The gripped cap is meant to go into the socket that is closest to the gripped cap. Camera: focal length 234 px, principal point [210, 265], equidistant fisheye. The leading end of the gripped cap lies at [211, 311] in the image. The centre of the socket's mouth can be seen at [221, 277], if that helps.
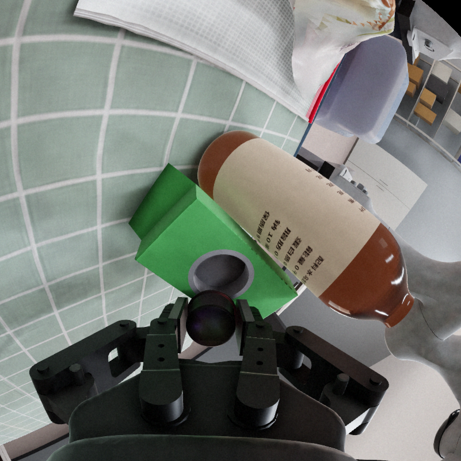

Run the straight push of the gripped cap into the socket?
No. Swing the gripped cap's back end 4° right and 20° away from the camera, pivoting on its leading end. Move the gripped cap 9 mm right and 23 mm towards the camera. Then guide it straight in.

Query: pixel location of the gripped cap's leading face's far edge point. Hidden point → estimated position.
[214, 332]

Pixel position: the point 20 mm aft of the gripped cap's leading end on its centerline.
[210, 327]

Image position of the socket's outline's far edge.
[223, 297]

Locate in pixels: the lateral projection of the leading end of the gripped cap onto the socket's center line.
[222, 284]

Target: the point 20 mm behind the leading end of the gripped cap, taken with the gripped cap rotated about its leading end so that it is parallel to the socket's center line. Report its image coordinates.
[213, 335]

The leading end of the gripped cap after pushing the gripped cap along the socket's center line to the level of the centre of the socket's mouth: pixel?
[211, 305]
